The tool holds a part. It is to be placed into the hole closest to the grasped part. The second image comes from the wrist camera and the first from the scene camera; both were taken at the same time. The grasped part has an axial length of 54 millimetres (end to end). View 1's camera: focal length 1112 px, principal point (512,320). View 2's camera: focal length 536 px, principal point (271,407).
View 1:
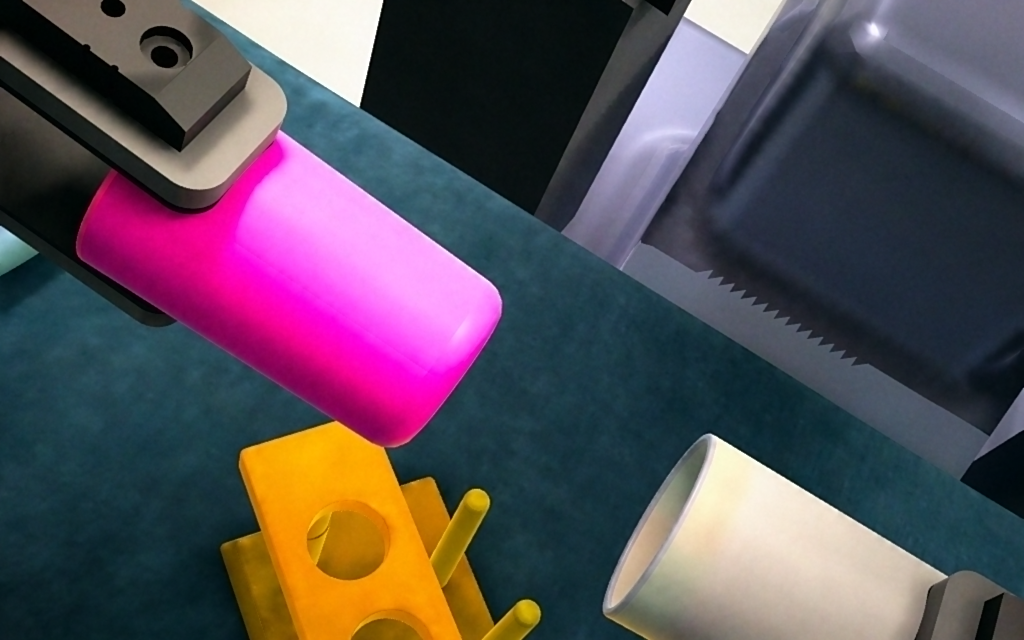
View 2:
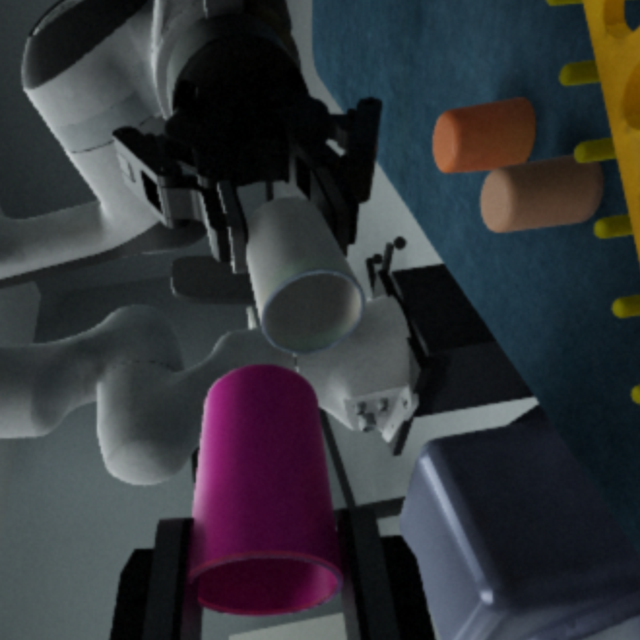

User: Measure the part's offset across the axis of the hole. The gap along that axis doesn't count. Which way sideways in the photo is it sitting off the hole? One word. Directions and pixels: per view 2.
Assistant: left
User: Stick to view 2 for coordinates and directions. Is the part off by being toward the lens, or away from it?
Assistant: Toward the lens, 15.0 mm.
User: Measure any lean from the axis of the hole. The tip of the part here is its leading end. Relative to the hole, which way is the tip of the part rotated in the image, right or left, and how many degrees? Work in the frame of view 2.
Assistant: Right, 9 degrees
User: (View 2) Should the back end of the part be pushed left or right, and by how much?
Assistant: Right, 9°
